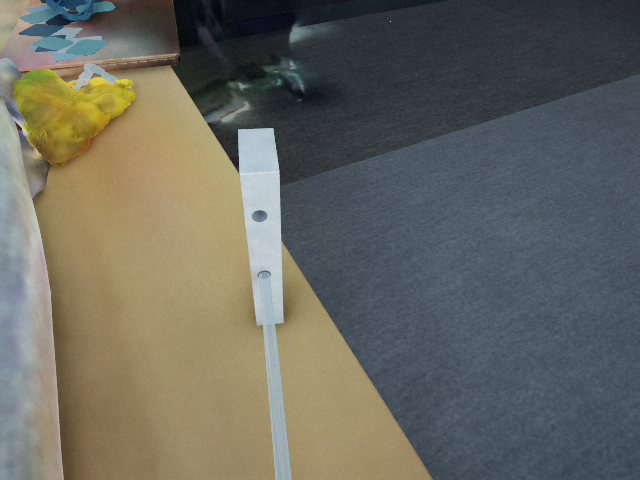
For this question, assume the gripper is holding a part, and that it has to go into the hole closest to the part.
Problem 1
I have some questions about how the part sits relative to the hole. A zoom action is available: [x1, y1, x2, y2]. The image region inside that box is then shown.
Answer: [220, 230, 320, 330]
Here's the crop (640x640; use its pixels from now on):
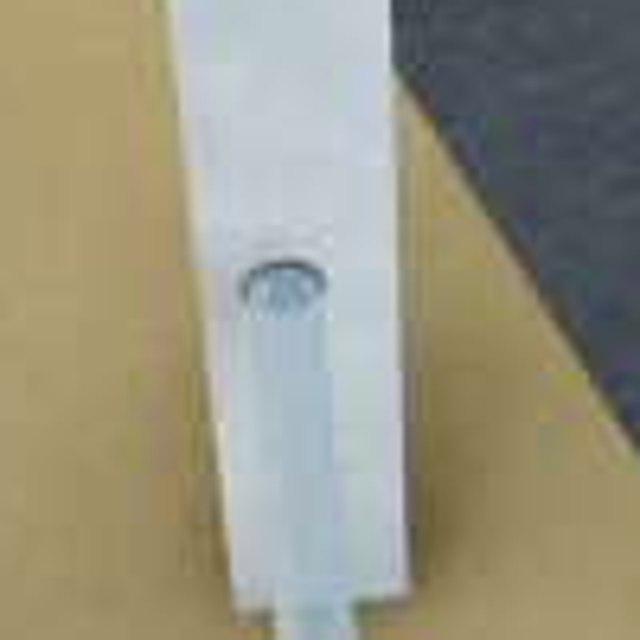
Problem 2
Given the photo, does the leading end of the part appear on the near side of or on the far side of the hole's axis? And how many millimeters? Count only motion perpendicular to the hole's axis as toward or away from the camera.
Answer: 3.6 mm to the near side
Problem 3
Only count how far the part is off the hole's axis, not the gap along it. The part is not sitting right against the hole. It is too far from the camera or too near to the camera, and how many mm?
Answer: Too near to the camera, by 3.6 mm.
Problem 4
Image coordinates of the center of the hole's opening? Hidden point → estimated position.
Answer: (282, 288)
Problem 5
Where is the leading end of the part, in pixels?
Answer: (284, 293)
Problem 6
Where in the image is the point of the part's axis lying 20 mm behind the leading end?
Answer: (301, 477)
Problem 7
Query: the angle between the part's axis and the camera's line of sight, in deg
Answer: 50
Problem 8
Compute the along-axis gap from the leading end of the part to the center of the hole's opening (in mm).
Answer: 3.6
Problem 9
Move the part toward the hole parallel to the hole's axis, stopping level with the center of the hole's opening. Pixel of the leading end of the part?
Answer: (281, 262)
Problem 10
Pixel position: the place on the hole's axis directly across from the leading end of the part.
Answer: (285, 319)
